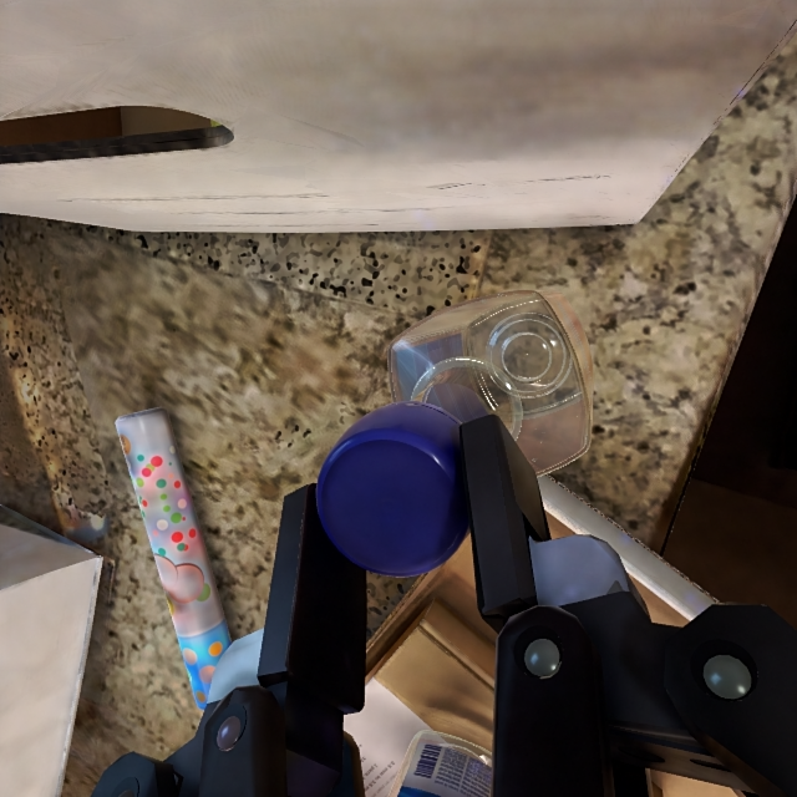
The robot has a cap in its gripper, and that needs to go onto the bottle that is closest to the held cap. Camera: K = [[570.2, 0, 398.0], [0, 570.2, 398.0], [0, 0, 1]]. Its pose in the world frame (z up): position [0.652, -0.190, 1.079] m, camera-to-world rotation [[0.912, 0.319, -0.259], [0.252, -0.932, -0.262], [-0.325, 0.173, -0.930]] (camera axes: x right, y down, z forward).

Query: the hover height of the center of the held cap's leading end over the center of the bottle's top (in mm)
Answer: 23
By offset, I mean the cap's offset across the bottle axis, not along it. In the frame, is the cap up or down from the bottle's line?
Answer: It's down from the line in the frame.
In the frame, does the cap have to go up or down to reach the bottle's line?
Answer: It has to go up in the frame.
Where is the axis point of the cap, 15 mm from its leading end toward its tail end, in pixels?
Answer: (397, 493)
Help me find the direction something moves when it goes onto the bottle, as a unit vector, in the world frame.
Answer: [0.00, 0.00, -1.00]
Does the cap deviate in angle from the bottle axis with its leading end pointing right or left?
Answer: Left
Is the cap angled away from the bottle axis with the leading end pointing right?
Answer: No
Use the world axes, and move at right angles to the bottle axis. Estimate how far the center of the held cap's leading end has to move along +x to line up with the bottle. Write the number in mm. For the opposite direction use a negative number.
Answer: 1
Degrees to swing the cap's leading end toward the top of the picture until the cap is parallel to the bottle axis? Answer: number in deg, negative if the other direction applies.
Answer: -2.4
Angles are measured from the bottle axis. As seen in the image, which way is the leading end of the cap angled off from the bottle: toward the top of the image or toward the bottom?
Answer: top
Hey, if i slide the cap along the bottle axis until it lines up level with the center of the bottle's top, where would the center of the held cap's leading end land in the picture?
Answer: (441, 441)
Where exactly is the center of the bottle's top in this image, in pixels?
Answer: (448, 427)
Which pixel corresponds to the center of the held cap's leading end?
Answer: (414, 467)
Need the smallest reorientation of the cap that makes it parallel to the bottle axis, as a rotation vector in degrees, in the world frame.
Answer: [-1, -6, 0]
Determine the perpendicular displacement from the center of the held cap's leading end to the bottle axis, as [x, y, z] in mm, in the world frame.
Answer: [0.7, 3.9, 0.0]
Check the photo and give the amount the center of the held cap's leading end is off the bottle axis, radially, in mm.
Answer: 4
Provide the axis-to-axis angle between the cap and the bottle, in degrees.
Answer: 5.8
